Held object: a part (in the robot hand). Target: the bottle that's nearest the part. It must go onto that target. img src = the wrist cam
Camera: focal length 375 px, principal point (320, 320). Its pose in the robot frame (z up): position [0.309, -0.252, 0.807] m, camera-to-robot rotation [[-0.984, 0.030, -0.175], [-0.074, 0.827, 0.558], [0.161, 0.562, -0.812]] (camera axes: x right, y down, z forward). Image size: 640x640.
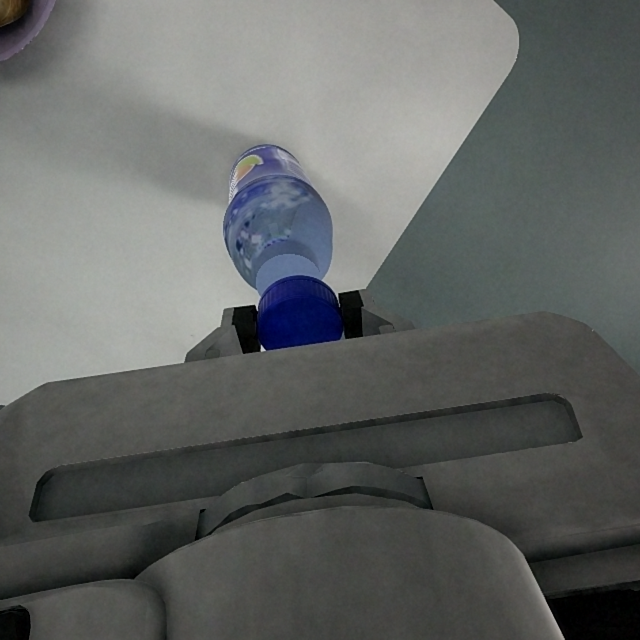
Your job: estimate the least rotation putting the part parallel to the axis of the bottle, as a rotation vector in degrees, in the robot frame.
[1, -3, 0]
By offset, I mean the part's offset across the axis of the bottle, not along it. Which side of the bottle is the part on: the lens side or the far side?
the far side
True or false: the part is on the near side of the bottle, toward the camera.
False
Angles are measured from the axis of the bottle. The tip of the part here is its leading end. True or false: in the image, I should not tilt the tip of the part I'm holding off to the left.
False
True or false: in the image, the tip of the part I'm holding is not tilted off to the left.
True
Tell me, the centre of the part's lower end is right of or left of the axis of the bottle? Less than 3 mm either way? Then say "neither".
neither
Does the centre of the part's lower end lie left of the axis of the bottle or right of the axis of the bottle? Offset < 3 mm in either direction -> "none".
none
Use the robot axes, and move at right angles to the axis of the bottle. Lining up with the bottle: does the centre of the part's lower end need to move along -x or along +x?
+x
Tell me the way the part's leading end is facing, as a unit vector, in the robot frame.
[-0.05, -0.01, -1.00]
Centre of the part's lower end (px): (298, 310)
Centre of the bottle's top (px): (289, 283)
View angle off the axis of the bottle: 29°
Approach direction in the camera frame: [-0.16, -0.56, 0.81]
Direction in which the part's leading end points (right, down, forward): [-0.11, -0.57, 0.81]
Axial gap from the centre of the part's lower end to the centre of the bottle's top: 17.2 mm
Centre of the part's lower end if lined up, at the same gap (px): (292, 300)
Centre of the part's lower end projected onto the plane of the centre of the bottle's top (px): (295, 293)
